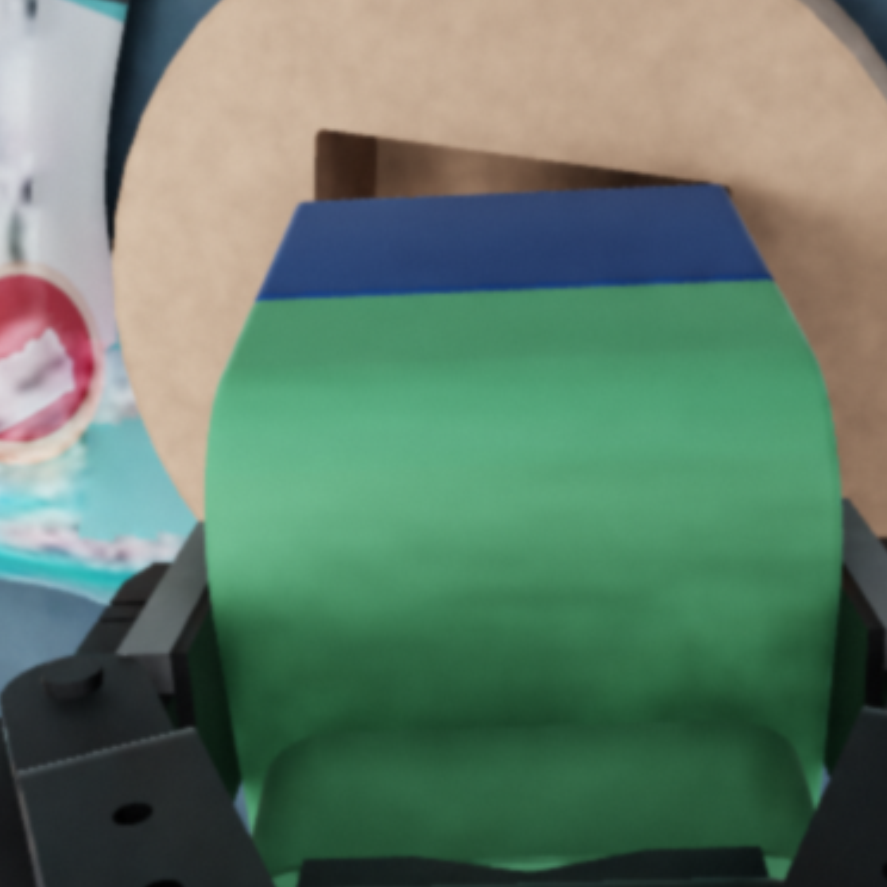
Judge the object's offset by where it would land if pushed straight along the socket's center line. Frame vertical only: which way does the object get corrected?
Toward the top

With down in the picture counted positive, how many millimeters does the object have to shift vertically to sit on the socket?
-0.6 mm

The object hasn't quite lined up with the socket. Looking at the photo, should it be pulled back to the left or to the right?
It should be pulled back to the left.

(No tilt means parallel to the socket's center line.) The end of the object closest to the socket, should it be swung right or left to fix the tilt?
It should be swung right.

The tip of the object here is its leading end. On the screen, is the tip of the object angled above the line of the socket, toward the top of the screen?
Yes

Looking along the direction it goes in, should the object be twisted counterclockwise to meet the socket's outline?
No.
